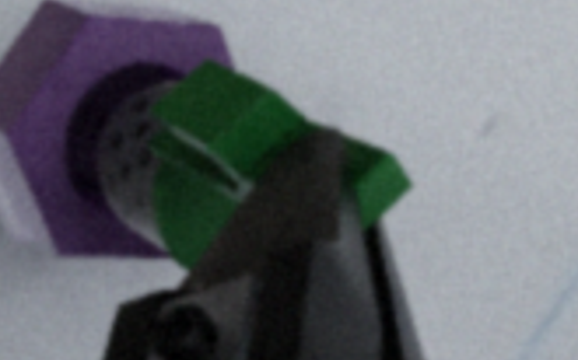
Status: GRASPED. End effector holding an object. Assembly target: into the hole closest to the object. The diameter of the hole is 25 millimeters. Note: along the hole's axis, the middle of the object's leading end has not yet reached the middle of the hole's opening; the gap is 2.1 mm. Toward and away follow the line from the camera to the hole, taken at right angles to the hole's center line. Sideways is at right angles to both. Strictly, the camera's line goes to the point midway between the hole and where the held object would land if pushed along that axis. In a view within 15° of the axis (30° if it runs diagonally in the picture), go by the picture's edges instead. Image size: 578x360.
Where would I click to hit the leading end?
[158, 150]
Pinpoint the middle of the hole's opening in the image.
[141, 142]
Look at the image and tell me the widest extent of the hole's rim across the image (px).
163 px
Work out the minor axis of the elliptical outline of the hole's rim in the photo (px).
144 px
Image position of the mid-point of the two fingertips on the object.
[327, 136]
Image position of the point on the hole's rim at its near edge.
[76, 105]
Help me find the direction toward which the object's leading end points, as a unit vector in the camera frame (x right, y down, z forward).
[-0.41, -0.25, 0.88]
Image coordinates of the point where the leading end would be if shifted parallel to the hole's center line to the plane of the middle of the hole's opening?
[152, 147]
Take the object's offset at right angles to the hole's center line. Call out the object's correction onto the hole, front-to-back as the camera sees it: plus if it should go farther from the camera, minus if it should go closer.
-2.1 mm
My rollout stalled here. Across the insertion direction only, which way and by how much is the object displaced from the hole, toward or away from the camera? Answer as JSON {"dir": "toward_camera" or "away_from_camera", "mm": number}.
{"dir": "away_from_camera", "mm": 2.1}
